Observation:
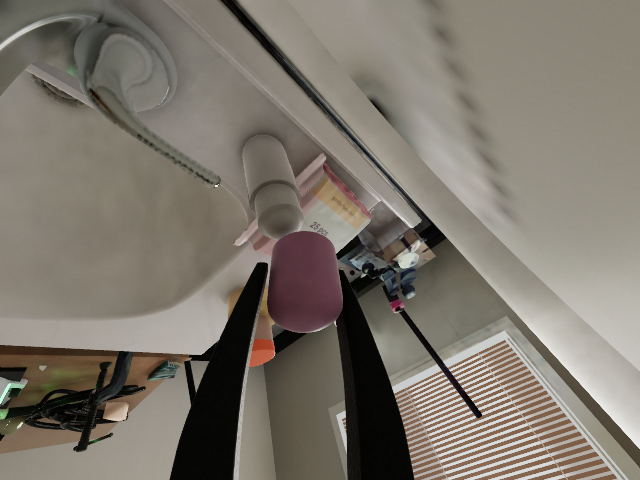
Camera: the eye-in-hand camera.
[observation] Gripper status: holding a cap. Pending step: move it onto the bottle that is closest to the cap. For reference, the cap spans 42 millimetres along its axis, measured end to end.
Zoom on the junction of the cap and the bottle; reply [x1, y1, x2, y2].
[240, 210, 350, 320]
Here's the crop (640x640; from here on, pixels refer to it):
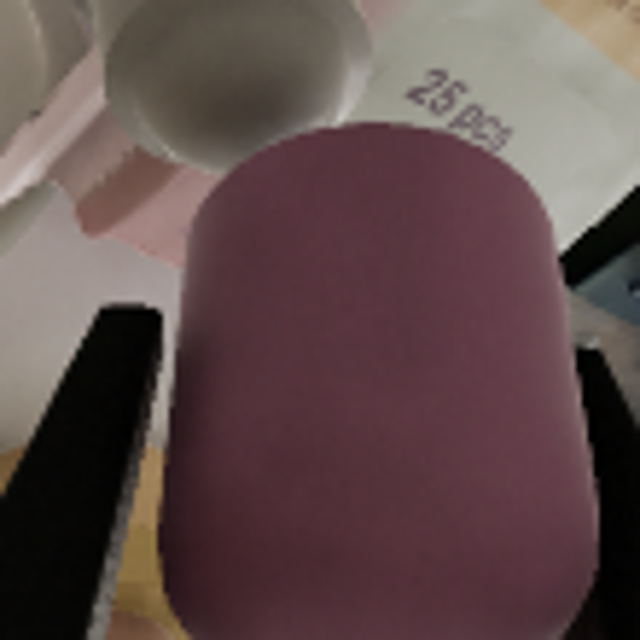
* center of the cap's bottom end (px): (372,263)
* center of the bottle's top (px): (258,140)
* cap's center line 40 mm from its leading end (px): (383,625)
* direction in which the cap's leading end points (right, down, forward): [-0.07, -0.66, 0.75]
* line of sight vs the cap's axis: 45°
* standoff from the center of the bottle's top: 19.8 mm
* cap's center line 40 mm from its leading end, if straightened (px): (486,629)
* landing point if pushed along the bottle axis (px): (331,130)

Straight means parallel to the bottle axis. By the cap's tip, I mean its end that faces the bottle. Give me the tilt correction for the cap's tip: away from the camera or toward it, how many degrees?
Toward the camera, 6°

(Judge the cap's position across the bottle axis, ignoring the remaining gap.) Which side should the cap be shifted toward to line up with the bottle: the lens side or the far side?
the lens side

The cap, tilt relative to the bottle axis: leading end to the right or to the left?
right
